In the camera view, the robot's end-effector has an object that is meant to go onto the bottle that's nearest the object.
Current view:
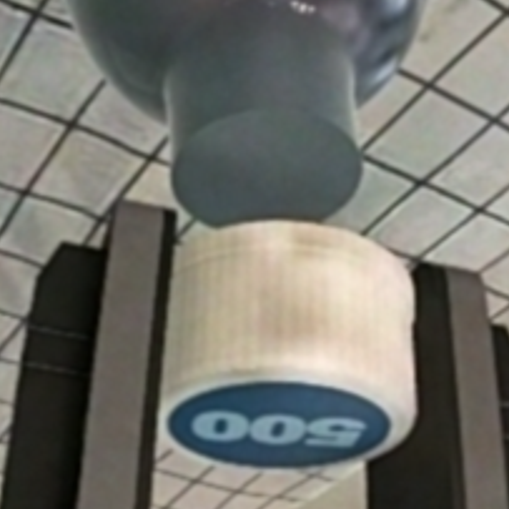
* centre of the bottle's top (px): [267, 177]
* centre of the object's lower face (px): [280, 296]
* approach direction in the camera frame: [-0.10, -0.87, 0.49]
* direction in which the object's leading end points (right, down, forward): [-0.01, -0.90, 0.44]
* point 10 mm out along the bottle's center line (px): [272, 238]
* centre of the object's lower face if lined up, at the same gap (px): [277, 295]
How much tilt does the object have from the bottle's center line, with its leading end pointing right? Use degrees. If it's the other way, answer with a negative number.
5
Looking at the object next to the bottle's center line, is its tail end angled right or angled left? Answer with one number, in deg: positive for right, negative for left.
-5
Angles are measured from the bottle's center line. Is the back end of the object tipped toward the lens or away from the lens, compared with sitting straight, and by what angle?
Away from the lens, 3°
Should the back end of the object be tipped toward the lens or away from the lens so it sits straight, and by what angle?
Toward the lens, 3°
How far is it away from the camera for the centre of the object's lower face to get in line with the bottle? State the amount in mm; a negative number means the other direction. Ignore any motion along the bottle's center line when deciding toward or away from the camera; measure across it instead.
-0.2
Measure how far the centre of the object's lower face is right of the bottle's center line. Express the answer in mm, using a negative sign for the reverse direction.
0.3
